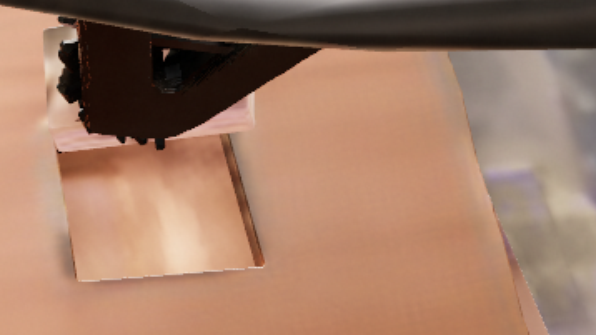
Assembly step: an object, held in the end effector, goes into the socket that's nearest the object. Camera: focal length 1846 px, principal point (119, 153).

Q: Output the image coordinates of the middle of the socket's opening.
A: (151, 190)

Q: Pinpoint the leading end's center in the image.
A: (152, 90)

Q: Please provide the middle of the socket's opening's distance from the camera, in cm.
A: 31.6 cm

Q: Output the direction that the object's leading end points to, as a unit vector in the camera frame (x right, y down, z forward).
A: [0.24, 0.57, 0.78]

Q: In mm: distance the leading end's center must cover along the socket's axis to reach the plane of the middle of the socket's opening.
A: 28.5 mm

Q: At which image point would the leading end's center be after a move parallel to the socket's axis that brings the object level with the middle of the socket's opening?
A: (155, 190)

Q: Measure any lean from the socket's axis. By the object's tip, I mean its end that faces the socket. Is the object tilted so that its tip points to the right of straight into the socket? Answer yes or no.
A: yes

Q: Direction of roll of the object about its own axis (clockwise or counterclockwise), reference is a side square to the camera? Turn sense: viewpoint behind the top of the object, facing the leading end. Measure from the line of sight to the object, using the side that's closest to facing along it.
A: clockwise

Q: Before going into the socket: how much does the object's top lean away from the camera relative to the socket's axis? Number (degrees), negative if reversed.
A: 1.1
